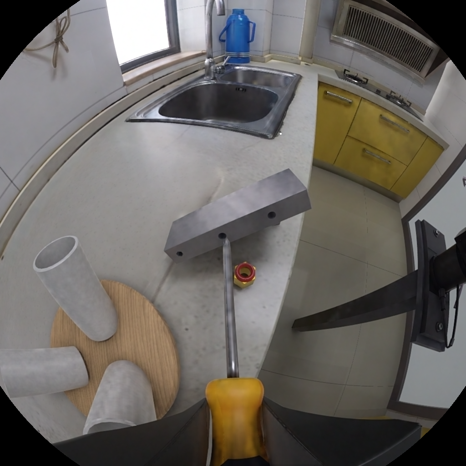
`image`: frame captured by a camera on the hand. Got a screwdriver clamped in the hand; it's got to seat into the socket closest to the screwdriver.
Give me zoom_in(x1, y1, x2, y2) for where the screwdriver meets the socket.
zoom_in(180, 180, 280, 280)
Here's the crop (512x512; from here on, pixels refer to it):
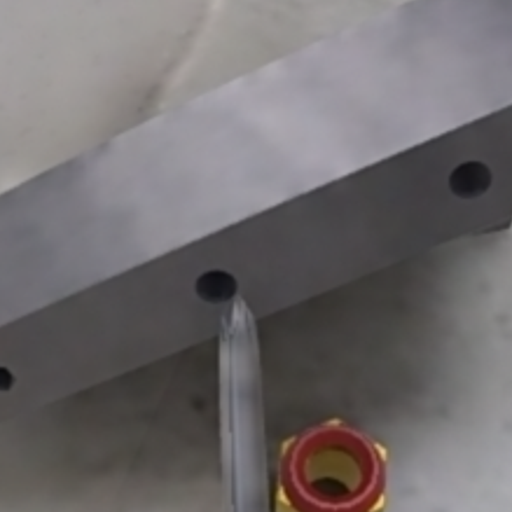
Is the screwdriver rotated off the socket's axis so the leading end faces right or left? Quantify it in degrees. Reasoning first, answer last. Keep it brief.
Leading end at (237, 297)
30 mm back along its center line: (243, 446)
If it were straight, that would be at (244, 445)
The difference has a component of 1.7 px left
At about 7.67 px/mm, that's 1.7 / 7.67 = 0.2 mm
Its back end leans asin(0.2 / 30) = 0° that way
Answer: 0°
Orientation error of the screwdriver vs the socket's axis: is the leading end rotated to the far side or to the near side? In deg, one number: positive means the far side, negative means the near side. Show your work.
Leading end at (237, 297)
30 mm back along its center line: (243, 446)
If it were straight, that would be at (244, 445)
The difference has a component of 1.0 px to the far side
At about 5.05 px/mm, that's 1.0 / 5.05 = 0.2 mm
Its back end leans asin(0.2 / 30) = 0° that way
Answer: 0
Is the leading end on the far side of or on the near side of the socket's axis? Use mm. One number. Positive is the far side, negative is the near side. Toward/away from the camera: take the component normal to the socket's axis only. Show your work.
Leading end at (237, 297), socket at (216, 286)
Gap along the axis ≈ 9.0 mm
Pushed straight in, it lands at (235, 261)
Its miss has a component of 24.1 px to the near side
Scale that way ≈ 4.84 px/mm
Offset = 24.1 / 4.84 = 5.0 mm
Answer: -5.0
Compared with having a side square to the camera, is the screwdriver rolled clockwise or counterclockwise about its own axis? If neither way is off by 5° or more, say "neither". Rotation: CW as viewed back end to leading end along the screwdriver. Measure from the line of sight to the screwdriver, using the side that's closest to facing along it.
counterclockwise
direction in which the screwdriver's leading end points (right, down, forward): [-0.05, -0.63, 0.78]
